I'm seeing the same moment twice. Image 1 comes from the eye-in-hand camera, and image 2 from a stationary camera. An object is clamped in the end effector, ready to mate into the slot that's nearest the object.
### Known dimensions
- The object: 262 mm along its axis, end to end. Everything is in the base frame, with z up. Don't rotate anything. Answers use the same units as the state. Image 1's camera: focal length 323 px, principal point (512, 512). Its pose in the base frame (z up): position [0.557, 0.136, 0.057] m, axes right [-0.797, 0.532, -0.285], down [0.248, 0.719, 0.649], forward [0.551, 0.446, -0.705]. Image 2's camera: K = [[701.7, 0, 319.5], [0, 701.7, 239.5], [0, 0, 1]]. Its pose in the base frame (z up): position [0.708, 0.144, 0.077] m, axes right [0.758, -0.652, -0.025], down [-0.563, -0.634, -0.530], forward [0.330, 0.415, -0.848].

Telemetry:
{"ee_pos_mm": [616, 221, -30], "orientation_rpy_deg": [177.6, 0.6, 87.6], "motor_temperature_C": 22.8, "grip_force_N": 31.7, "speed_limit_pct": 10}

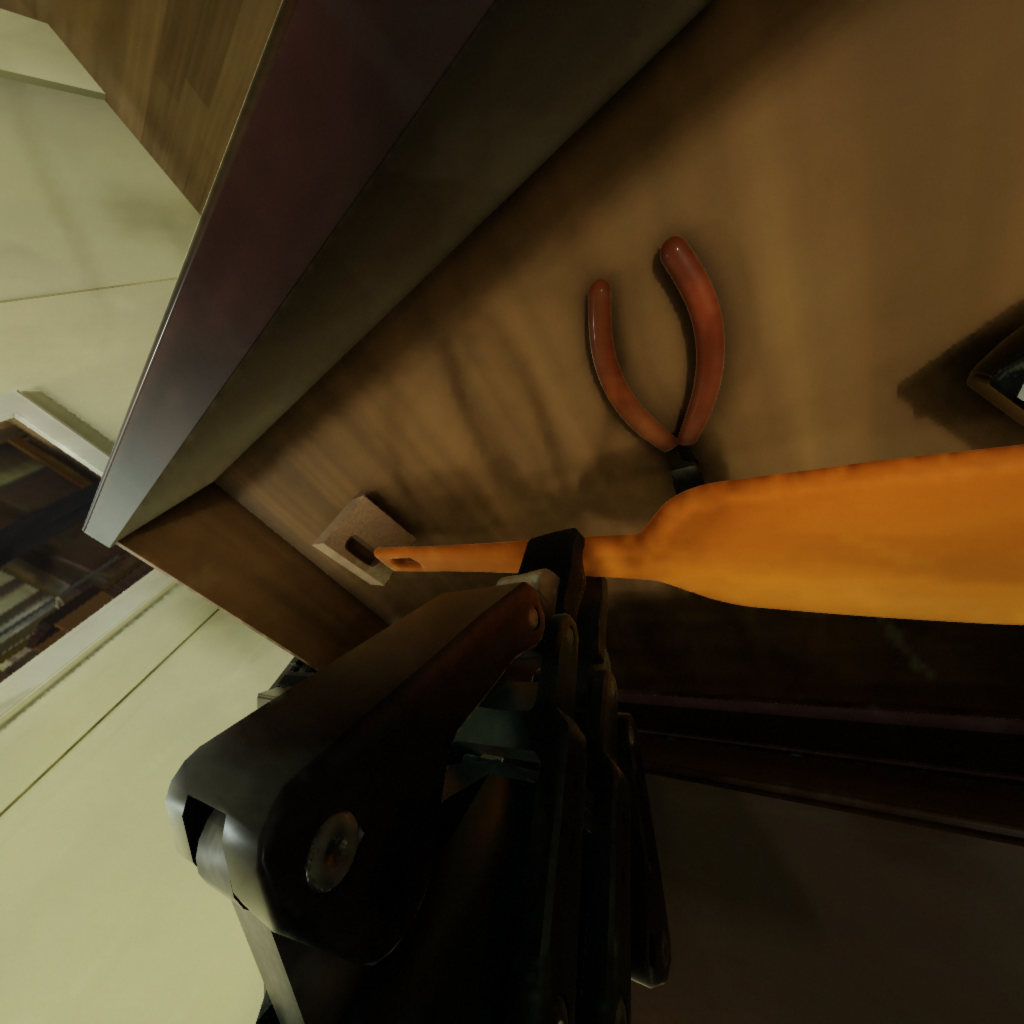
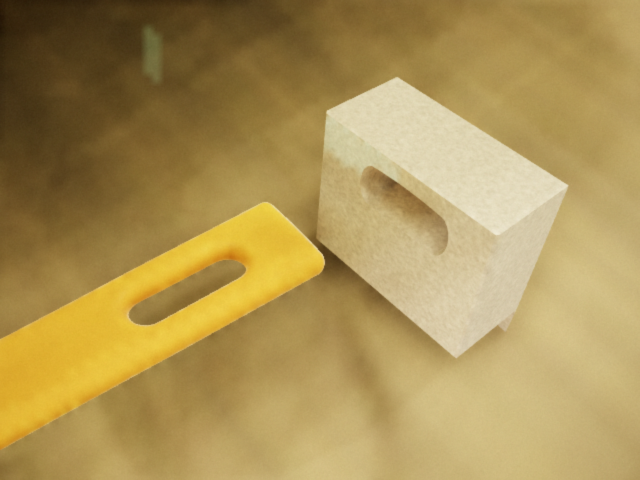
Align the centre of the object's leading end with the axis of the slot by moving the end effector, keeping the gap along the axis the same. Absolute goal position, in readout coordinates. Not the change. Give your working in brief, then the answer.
Now at [616, 221, -30]
Move by [0, -8, -2]
x: 616 + 0 = 616
y: 221 - 8 = 213
z: -30 - 2 = -32
Final answer: [616, 213, -32]
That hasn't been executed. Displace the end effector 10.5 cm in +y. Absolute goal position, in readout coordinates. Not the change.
[616, 326, -30]
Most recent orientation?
[177.6, 0.6, 87.6]
